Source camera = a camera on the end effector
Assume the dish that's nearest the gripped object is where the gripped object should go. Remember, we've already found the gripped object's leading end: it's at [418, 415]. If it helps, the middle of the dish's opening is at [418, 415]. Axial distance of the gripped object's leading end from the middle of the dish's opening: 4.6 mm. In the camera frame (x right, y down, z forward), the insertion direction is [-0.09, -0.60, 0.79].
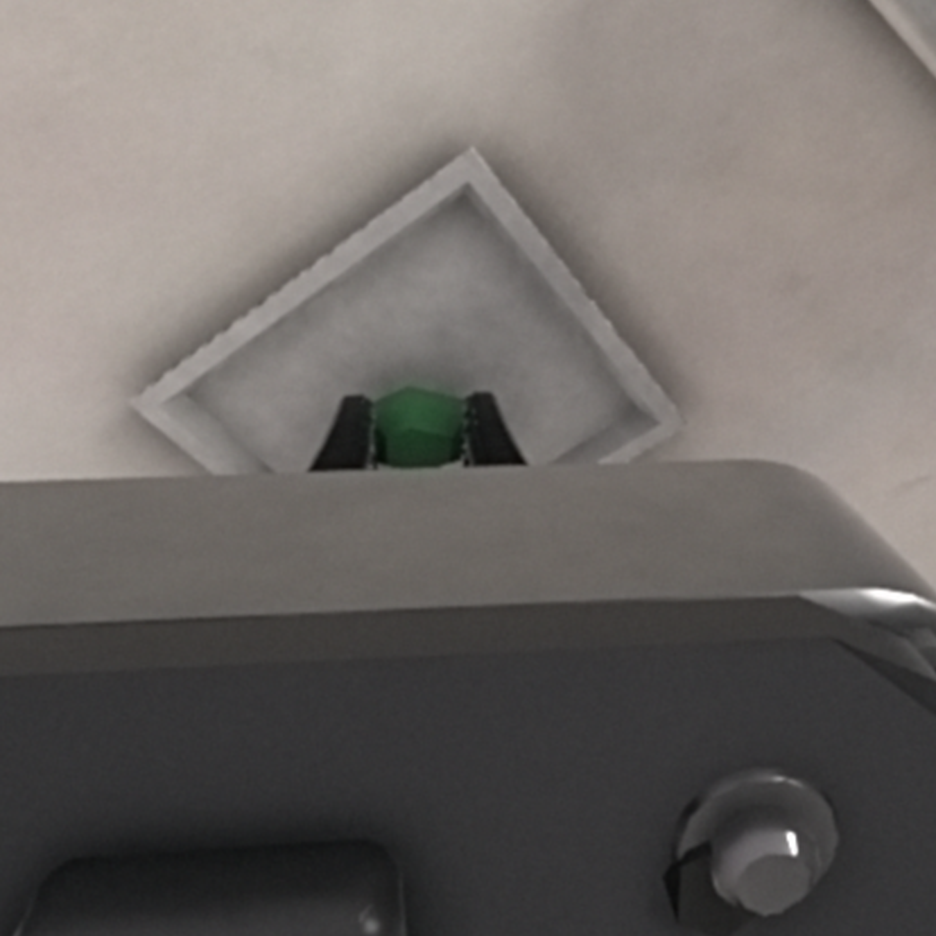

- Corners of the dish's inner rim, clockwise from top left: [159, 406], [467, 182], [660, 422], [380, 591]
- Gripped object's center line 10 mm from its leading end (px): [417, 442]
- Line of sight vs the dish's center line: 34.9 degrees
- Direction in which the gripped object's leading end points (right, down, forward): [-0.09, -0.54, 0.83]
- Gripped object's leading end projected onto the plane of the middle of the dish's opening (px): [418, 402]
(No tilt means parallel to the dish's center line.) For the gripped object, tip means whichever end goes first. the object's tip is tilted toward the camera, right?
no
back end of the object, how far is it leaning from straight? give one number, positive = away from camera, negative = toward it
-4.2°
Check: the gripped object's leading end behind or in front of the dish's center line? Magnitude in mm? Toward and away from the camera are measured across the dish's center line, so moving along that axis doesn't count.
In front, 3.1 mm
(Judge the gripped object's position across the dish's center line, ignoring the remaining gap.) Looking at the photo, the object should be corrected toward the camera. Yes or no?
No
